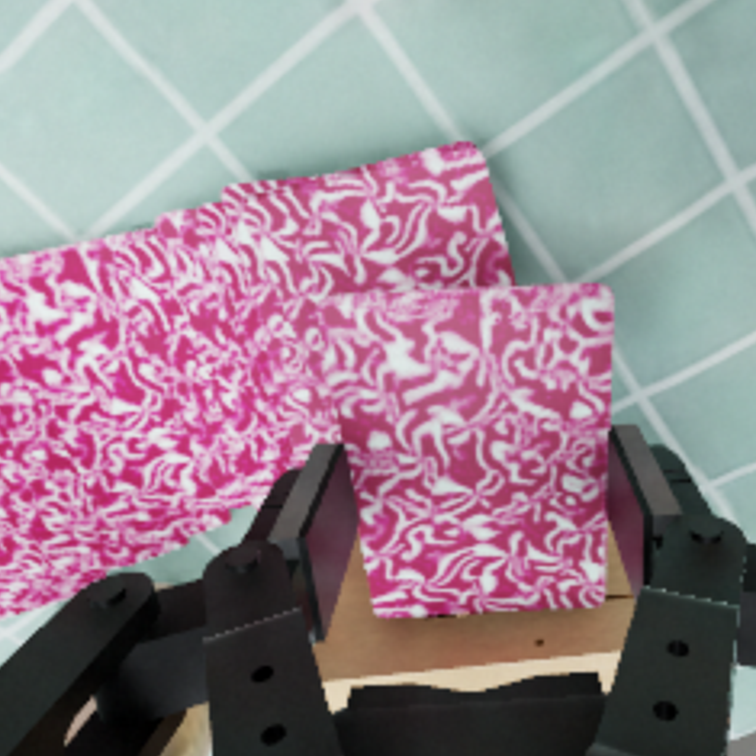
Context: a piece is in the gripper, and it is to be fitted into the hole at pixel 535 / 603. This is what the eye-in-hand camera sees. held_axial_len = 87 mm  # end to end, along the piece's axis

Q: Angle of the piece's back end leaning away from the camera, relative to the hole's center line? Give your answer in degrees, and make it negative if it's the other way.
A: 0
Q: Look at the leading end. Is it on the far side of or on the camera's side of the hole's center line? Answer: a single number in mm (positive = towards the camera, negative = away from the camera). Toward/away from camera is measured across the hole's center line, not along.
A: 3
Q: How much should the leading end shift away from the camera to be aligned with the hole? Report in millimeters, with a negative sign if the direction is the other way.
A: 3
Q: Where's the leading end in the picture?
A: (489, 612)
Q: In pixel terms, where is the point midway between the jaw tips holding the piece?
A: (479, 477)
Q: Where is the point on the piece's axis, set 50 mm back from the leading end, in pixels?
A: (475, 447)
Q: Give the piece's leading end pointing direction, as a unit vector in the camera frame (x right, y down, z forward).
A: [0.06, 0.88, 0.47]
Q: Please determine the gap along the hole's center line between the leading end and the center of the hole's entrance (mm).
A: 3 mm
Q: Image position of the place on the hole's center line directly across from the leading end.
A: (534, 595)
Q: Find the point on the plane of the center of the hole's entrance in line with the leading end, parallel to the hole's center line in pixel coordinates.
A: (491, 620)
